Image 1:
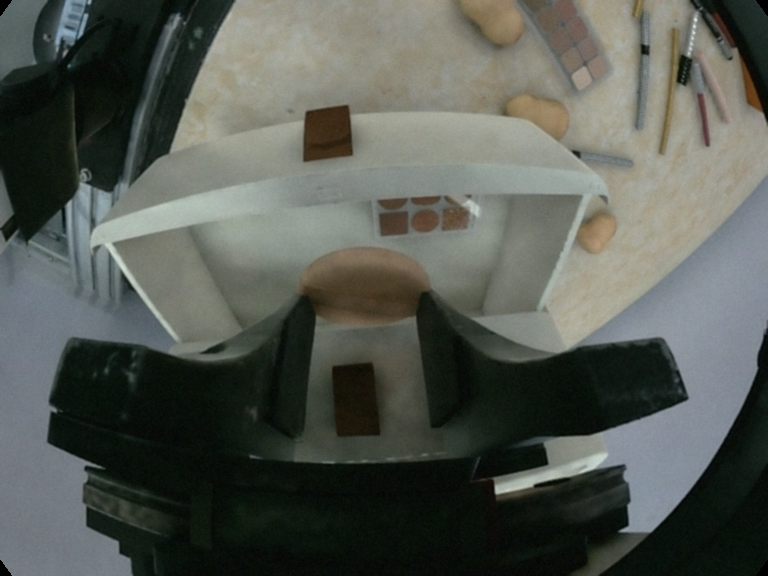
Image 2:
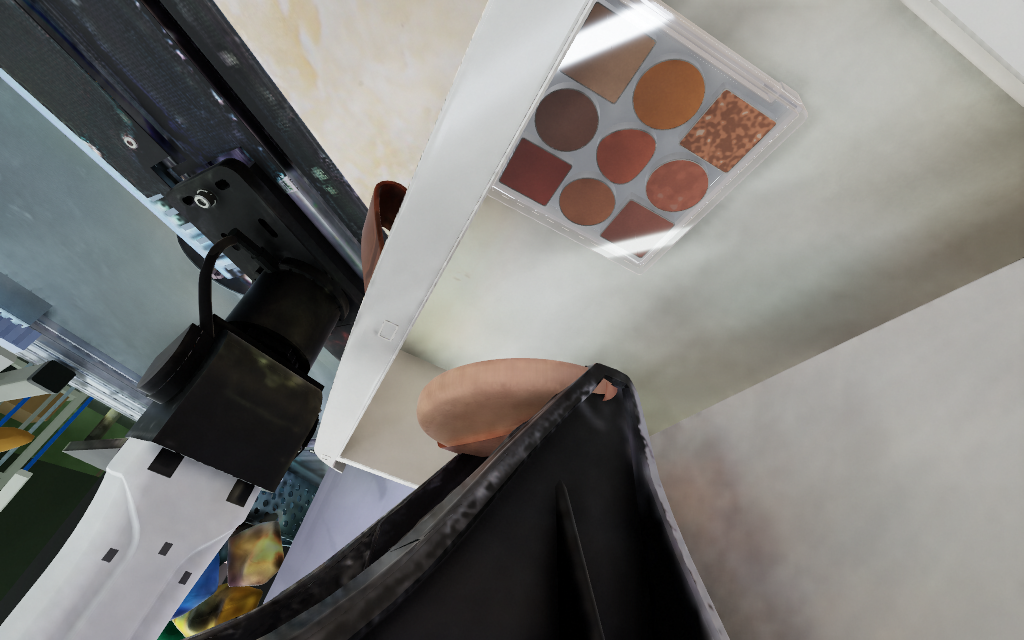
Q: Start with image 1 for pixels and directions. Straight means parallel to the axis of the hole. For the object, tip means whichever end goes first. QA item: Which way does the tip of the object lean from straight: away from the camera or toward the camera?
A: The tip leans 12° toward the camera.
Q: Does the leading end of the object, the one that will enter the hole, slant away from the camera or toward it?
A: toward
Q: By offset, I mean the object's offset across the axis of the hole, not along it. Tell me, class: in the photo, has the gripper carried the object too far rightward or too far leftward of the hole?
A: It has carried it too far rightward.
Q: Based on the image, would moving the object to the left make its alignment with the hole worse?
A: No
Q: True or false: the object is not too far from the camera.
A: True
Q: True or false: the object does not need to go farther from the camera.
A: False
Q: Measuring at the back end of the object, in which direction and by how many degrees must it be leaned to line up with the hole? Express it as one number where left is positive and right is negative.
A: -2°
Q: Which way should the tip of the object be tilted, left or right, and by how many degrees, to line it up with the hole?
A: Left, 2 degrees
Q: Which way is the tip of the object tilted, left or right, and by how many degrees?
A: Right, 2 degrees
